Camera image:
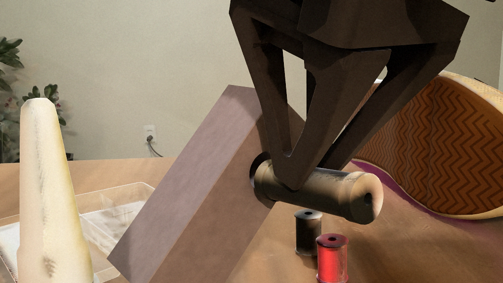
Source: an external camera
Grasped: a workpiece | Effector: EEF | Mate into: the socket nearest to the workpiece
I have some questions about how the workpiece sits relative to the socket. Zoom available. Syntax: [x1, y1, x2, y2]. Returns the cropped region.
[230, 90, 410, 270]
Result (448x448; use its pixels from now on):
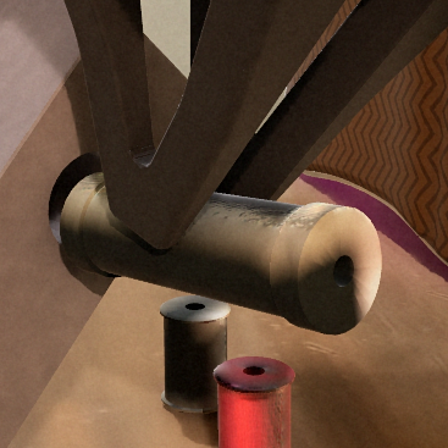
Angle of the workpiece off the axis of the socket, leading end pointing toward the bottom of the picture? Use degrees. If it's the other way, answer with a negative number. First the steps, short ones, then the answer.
Leading end at (98, 221)
50 mm back along its center line: (286, 260)
If it were straight, that would be at (278, 289)
The difference has a component of 29.8 px toward the top of the picture
At about 6.01 px/mm, that's 29.8 / 6.01 = 5.0 mm
Its back end leans asin(5.0 / 50) = 6° that way, so its leading end points toward the bottom of the picture
=> 6
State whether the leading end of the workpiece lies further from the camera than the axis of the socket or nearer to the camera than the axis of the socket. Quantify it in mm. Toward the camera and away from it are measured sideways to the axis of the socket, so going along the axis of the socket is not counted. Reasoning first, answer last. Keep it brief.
Leading end at (98, 221), socket at (91, 203)
Gap along the axis ≈ 5.6 mm
Pushed straight in, it lands at (81, 215)
Its miss has a component of 4.9 px nearer to the camera
Scale that way ≈ 3.84 px/mm
Offset = 4.9 / 3.84 = 1.3 mm
=> 1.3 mm nearer
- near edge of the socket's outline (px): (52, 188)
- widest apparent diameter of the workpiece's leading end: 102 px
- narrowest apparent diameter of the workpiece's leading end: 77 px
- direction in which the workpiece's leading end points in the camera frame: [-0.60, -0.07, 0.80]
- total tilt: 6°
